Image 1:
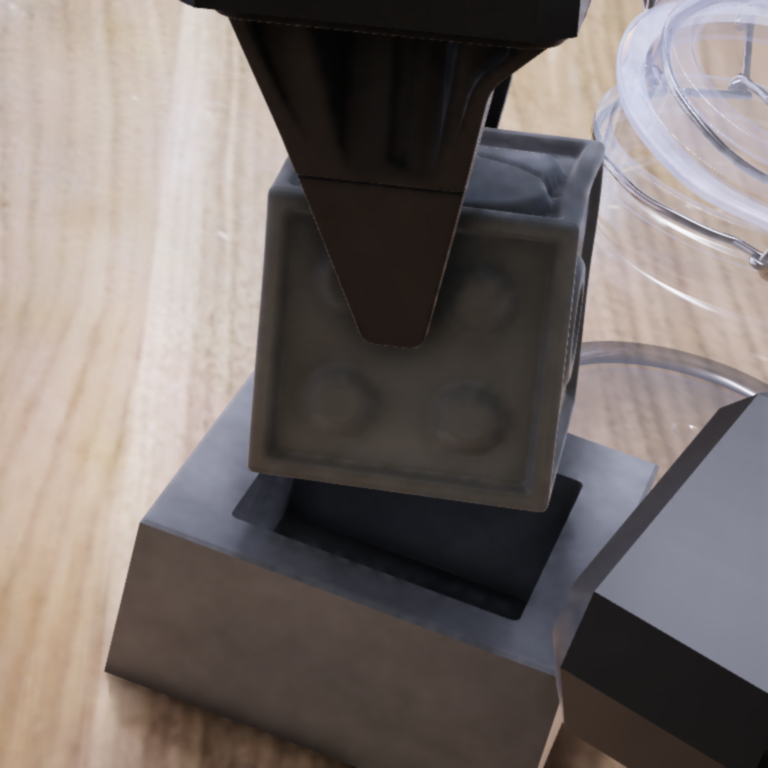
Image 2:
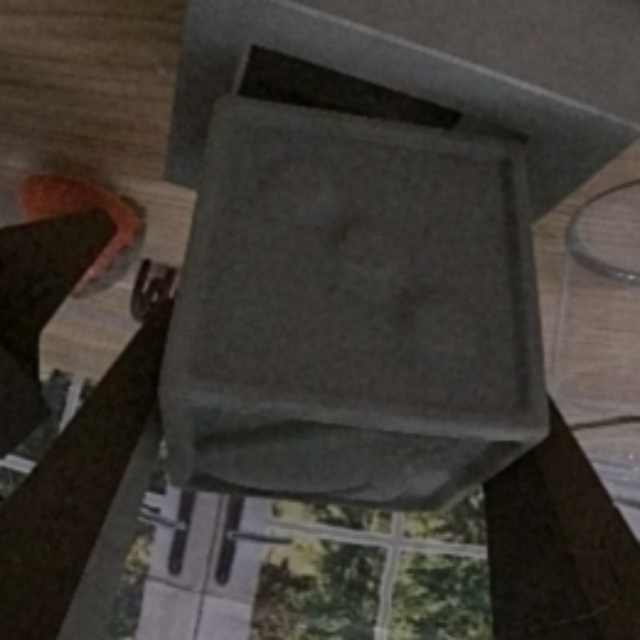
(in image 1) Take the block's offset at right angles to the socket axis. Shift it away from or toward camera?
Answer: Toward

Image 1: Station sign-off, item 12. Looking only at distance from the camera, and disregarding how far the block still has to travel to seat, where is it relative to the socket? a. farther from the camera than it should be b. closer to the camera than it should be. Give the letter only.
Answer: a

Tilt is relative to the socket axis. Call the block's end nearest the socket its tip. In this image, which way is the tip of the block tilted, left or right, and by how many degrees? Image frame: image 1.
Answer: Right, 10 degrees

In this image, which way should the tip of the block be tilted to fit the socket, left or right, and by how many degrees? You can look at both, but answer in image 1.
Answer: Left, 10 degrees

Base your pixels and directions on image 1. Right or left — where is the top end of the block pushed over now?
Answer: It is pushed over to the left.

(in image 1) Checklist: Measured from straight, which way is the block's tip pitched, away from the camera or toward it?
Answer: The tip is pitched 7° toward the camera.

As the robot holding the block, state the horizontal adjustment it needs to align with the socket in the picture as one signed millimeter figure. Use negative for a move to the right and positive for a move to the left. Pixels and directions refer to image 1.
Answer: -2.6 mm

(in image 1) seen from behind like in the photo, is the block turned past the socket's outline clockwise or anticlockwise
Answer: anticlockwise

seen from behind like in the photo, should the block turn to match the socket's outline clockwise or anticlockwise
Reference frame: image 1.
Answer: clockwise
